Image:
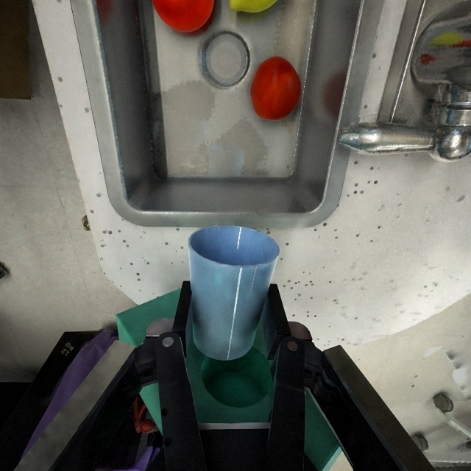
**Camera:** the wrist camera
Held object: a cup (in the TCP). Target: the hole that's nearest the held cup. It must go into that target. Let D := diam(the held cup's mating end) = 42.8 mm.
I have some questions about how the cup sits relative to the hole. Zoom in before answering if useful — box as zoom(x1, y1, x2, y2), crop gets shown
zoom(140, 210, 390, 460)
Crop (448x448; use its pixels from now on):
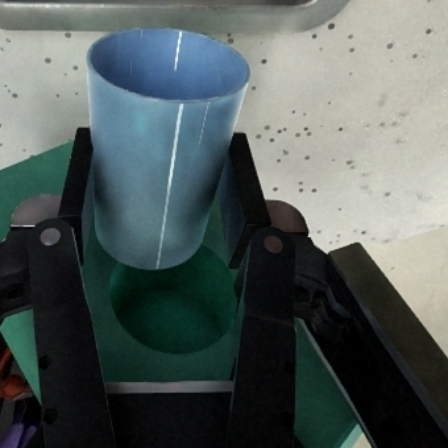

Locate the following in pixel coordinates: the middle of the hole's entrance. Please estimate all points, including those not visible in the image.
(173, 288)

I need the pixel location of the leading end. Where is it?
(149, 226)

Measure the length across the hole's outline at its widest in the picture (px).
130

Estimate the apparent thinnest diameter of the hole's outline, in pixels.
116

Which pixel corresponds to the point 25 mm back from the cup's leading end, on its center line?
(156, 169)

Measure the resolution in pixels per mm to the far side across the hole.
2.6

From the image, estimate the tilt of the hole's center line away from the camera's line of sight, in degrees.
36

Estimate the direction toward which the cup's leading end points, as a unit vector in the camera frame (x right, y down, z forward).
[-0.11, 0.90, 0.41]

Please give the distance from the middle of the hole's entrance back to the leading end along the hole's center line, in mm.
13.4

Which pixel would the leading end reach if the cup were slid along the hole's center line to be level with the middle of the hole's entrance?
(146, 252)

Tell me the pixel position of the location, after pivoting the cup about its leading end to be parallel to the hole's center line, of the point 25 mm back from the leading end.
(156, 173)

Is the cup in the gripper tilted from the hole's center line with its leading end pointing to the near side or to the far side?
Near side

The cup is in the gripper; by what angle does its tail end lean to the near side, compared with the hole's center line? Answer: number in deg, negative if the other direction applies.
-4

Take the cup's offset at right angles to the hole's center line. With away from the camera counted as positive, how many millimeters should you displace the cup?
-12.5 mm

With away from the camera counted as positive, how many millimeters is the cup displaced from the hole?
12.5 mm

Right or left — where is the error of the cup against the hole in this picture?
Left

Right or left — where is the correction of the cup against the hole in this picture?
Right

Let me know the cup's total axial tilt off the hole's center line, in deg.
4

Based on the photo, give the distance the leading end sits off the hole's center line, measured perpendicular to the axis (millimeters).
17.0
